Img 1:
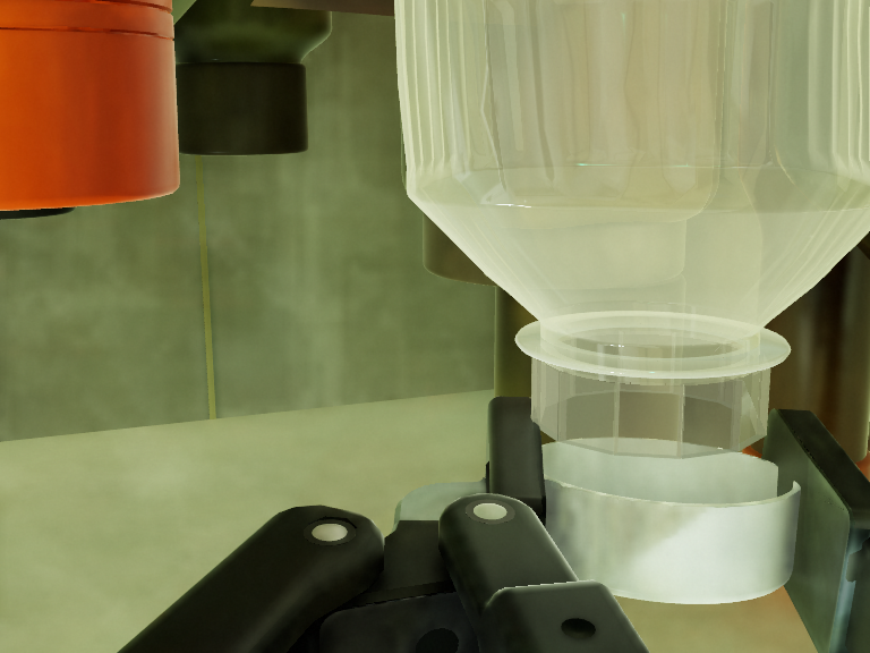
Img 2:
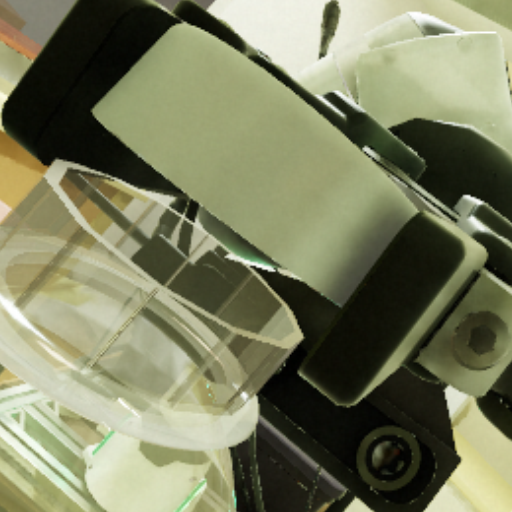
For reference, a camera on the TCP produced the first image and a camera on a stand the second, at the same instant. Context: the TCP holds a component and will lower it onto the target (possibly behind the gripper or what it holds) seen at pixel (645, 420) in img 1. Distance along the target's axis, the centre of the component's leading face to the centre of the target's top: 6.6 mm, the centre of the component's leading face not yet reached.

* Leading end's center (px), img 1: (658, 466)
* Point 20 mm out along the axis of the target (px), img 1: (641, 544)
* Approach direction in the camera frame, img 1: [-0.01, -0.98, -0.21]
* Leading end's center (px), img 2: (243, 224)
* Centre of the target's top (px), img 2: (189, 254)
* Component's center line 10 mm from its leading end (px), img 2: (294, 164)
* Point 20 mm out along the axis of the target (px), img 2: (296, 130)
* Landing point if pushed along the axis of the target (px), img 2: (208, 265)
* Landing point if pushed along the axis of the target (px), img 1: (660, 424)
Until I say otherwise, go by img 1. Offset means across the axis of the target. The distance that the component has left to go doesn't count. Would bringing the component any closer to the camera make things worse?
Yes
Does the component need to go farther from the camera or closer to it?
Farther from the camera, by 1.6 mm.
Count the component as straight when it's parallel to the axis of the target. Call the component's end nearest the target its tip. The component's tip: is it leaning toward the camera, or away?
away
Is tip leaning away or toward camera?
away
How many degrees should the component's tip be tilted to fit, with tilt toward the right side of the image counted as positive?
-2°
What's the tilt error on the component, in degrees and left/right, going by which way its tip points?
2° right
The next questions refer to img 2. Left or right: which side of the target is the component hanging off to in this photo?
right
